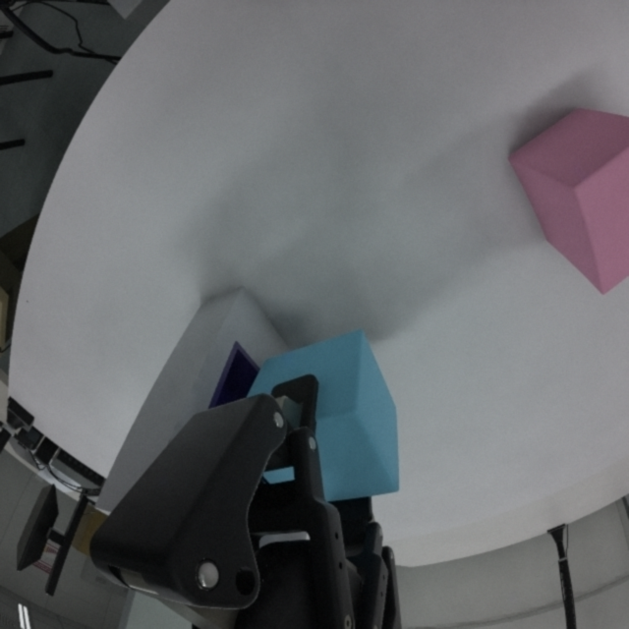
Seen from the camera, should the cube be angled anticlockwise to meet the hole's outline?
Yes
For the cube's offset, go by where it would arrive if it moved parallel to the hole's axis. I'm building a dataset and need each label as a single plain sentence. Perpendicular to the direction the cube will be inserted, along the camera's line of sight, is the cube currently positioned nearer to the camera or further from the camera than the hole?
It is positioned further from the camera.
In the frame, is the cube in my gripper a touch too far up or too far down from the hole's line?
down
